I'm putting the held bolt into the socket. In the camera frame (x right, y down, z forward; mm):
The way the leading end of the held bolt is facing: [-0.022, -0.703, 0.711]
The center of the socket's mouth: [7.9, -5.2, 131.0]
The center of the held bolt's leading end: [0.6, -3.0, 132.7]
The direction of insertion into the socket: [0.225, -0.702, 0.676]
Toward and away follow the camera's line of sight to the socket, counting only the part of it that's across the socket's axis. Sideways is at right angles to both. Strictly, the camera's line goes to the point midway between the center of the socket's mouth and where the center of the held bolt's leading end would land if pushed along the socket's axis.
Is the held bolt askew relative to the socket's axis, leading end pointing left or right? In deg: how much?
14° left
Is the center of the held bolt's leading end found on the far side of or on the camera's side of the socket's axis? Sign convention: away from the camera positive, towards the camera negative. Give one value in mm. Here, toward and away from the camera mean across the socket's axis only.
4.0
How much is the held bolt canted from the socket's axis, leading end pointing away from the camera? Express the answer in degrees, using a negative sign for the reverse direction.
4
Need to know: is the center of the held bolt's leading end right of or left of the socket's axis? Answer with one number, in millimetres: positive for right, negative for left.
-6.4
